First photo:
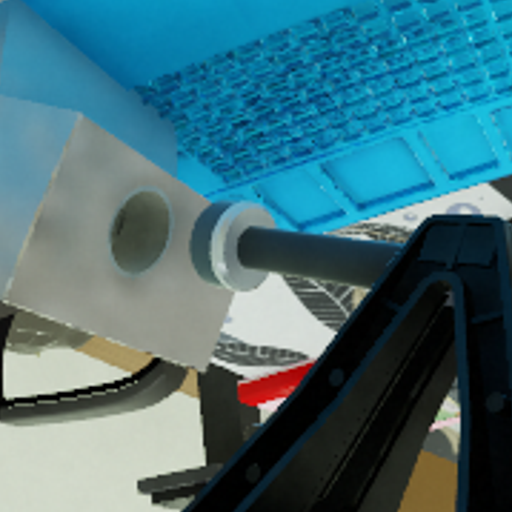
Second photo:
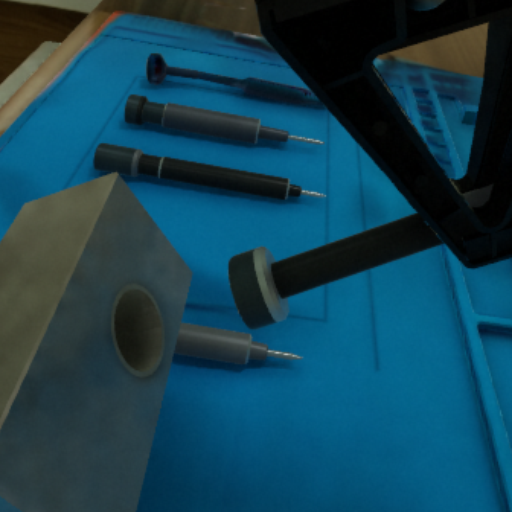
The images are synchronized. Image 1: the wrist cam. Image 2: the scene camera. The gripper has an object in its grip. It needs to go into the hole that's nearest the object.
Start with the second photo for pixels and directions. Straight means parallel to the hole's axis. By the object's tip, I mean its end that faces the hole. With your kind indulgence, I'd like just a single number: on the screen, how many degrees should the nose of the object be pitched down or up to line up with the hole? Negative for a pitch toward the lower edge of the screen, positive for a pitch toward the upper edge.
+4°
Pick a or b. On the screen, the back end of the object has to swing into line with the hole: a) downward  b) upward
a
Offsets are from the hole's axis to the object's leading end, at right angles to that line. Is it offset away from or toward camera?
Away
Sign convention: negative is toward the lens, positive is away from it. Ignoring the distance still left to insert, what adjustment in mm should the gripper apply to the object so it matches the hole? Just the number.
-4.7
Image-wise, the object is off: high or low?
High
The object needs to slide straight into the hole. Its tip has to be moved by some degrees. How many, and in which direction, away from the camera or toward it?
10 degrees, away from the camera.
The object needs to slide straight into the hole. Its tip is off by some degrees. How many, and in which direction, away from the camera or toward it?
10 degrees, toward the camera.
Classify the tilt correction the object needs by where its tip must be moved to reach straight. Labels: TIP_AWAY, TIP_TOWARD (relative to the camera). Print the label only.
TIP_AWAY
